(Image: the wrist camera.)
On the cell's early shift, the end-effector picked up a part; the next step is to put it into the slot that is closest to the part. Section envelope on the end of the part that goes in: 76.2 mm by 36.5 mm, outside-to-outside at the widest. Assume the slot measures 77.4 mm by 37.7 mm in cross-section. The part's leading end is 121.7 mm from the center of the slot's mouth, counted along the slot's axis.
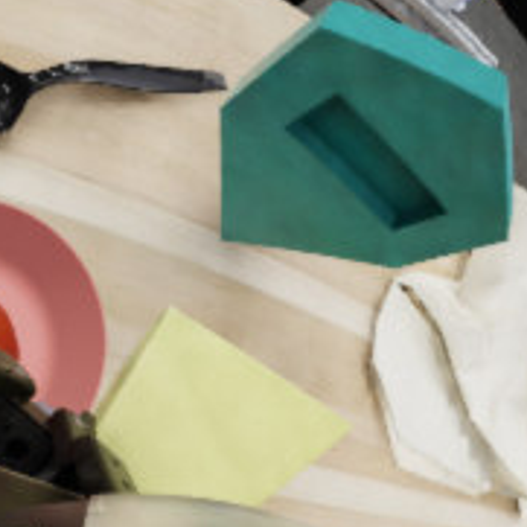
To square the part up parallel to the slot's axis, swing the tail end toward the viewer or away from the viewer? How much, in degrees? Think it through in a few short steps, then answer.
If it were straight, the part would be seen about 71° from end-on
It's seen about 68° from end-on
Its tail end leans 71 - 68 = 3° toward the viewer, so its leading end points away from the viewer
Final answer: Away, 3°
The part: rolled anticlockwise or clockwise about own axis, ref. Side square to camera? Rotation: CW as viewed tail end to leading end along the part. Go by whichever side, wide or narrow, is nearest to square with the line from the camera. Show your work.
Across its leading end, its midline runs from [153, 322] to [325, 431]
Square to the camera, that would run from [149, 334] to [340, 425]
So it's rolled about 18° clockwise
Final answer: Clockwise
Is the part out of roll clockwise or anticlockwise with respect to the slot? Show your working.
Across its leading end, its midline runs from [153, 322] to [325, 431]
Matched to the slot, that would run from [161, 317] to [314, 432]
So it's rolled about 11° anticlockwise
Final answer: Anticlockwise
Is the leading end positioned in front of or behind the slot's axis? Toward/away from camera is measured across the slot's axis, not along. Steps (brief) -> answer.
Leading end at [245, 378], slot at [368, 168]
Gap along the axis ≈ 121.7 mm
Pushed straight in, it lands at [346, 150]
Its miss has a component of 7.2 px toward the viewer
Scale that way ≈ 1.48 px/mm
Offset = 7.2 / 1.48 = 4.9 mm
Final answer: In front
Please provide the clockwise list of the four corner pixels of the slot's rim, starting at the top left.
[282, 127], [337, 92], [448, 213], [390, 231]
